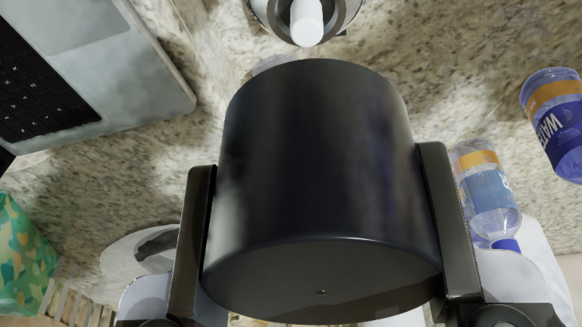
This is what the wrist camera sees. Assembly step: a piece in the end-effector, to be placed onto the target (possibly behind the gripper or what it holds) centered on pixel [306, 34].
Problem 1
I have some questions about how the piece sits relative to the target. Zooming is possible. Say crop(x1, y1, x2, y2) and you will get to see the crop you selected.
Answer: crop(140, 0, 450, 310)
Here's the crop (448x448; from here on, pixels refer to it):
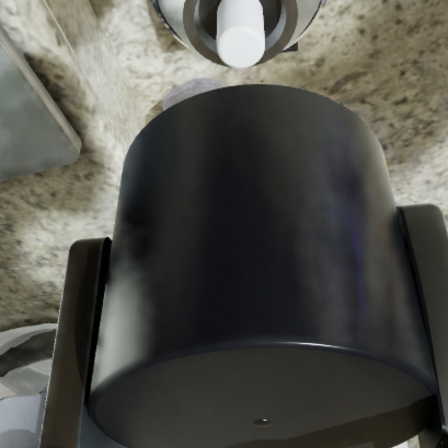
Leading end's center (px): [252, 188]
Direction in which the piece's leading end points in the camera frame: [0.01, -0.80, 0.60]
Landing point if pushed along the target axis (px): [248, 54]
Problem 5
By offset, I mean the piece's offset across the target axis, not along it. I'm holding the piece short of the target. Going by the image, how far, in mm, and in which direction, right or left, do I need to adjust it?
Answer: 1.9 mm, left
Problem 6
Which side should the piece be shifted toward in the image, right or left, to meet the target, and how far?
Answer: Left, 1.9 mm
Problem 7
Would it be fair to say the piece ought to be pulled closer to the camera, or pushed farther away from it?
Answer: pulled
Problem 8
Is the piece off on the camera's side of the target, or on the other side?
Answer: the other side
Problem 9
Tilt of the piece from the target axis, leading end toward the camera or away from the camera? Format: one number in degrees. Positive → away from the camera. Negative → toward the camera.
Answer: -1.4
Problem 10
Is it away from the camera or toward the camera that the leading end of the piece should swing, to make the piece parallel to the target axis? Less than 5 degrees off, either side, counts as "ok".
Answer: ok
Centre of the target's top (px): [240, 50]
